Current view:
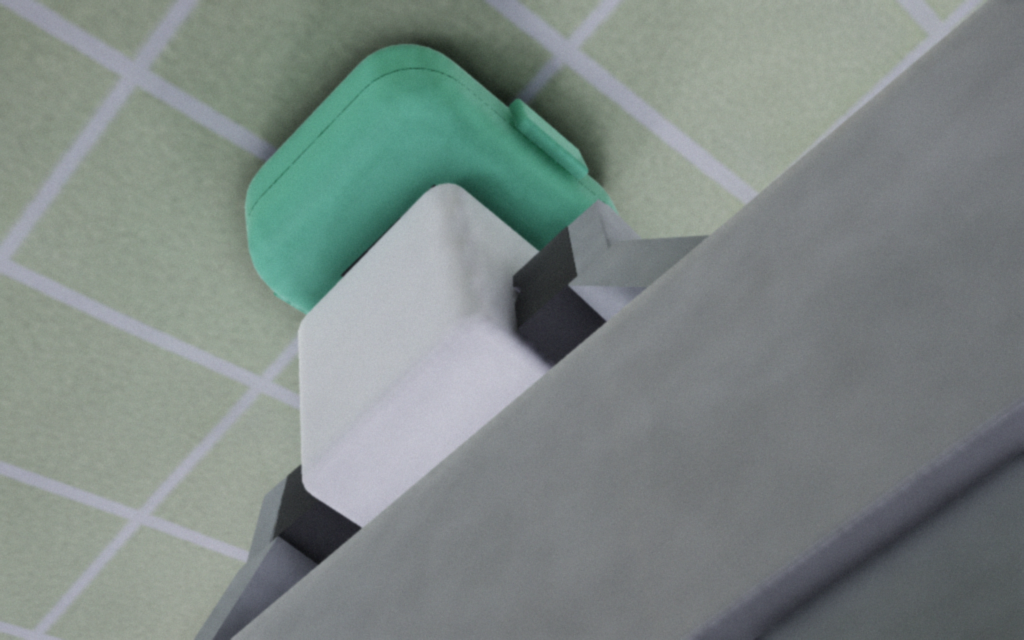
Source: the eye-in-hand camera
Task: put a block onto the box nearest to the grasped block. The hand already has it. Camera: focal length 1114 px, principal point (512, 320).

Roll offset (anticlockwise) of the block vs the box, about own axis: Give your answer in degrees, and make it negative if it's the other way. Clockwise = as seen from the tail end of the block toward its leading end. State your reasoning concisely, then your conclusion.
Across its leading end, its midline runs from (372, 391) to (529, 240)
Matched to the box, that would run from (372, 391) to (529, 240)
So it's rolled about 0°
Answer: 0

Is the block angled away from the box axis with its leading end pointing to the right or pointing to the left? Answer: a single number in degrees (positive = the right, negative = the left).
2

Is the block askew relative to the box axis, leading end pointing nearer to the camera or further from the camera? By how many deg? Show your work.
If it were straight, the block would be seen about 40° from end-on
It's seen about 32° from end-on
Its tail end leans 40 - 32 = 8° nearer to the camera, so its leading end points further from the camera
Answer: further, 8°

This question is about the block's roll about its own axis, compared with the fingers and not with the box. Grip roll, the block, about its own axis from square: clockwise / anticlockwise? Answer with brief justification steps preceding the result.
Across its leading end, its midline runs from (372, 391) to (529, 240)
Square in the fingers, that would run from (369, 389) to (532, 242)
So it's rolled about 2° anticlockwise
Answer: anticlockwise

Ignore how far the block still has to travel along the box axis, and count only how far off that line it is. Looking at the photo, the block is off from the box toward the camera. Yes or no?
No

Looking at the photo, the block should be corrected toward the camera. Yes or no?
Yes

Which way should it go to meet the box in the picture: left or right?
Right

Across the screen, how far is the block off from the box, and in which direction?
2.4 mm to the left
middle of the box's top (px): (455, 278)
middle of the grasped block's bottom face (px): (448, 318)
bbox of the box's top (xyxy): [249, 101, 643, 418]
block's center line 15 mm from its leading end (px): (458, 378)
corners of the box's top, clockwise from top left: (421, 101), (643, 278), (481, 418), (249, 278)
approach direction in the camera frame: [-0.20, -0.62, 0.76]
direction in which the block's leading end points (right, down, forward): [-0.13, -0.53, 0.84]
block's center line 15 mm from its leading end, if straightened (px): (465, 387)
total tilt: 8°
